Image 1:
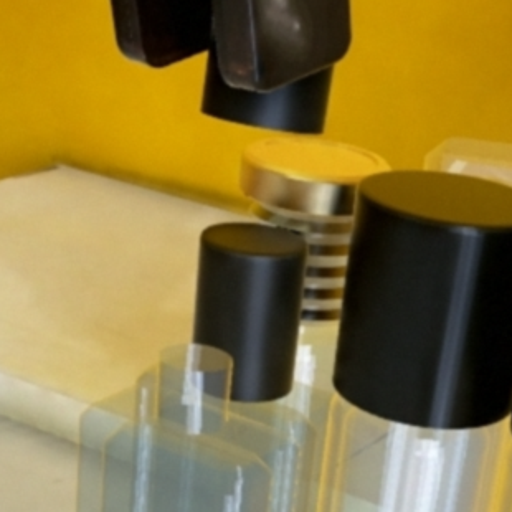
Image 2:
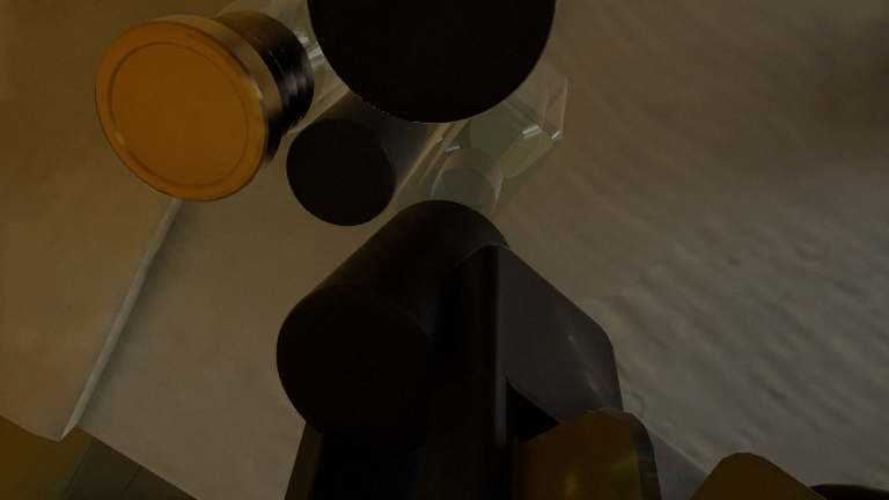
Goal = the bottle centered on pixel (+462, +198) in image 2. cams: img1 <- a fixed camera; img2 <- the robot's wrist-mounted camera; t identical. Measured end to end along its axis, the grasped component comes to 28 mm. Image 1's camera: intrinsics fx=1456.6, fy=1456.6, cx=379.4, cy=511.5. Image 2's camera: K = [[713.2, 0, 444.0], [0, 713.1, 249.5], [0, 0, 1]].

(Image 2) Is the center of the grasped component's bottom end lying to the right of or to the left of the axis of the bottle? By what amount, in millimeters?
right, 1.4 mm
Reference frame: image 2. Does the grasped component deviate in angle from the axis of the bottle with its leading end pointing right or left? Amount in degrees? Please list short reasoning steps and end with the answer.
Leading end at [444, 268]
20 mm back along its center line: [387, 342]
If it were straight, that would be at [411, 355]
The difference has a component of 26.8 px left
At about 9.28 px/mm, that's 26.8 / 9.28 = 2.9 mm
Its rear end leans asin(2.9 / 20) = 8° that way, so its leading end points right
Answer: right, 8°
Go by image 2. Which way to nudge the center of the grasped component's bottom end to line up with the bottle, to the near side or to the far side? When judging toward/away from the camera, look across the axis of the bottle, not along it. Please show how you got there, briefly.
Image 2: leading end at [444, 268], bottle at [462, 198]
Image 1: leading end at [262, 121], bottle at [195, 357]
Let g be the gap along the axis, d the offset away from image 2's camera, and s the offset to the right in image 2
s ≈ 1.4 mm
In image 2 it looks 9.5 mm out along the axis: 0.41 g + 0.91 d - 0.01 s = 9.5
In image 1 it looks 37.0 mm out along the axis: 0.93 g + 0.12 d - 0.36 s = 37.0
Solving: g = 41.4 mm, d = -8.2 mm
Answer: far side
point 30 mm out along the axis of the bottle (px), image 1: [209, 183]
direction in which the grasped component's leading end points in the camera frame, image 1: [-0.18, 0.93, 0.33]
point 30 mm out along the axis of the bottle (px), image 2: [431, 273]
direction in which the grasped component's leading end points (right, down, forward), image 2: [0.31, -0.37, 0.88]
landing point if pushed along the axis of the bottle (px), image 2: [485, 163]
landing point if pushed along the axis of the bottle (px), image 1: [239, 370]
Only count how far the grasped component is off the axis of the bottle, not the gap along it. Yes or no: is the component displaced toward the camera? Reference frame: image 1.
Yes
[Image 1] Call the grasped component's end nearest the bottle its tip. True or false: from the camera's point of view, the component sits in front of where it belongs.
True
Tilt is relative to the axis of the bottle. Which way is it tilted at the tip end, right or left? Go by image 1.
left
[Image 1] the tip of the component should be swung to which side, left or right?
right
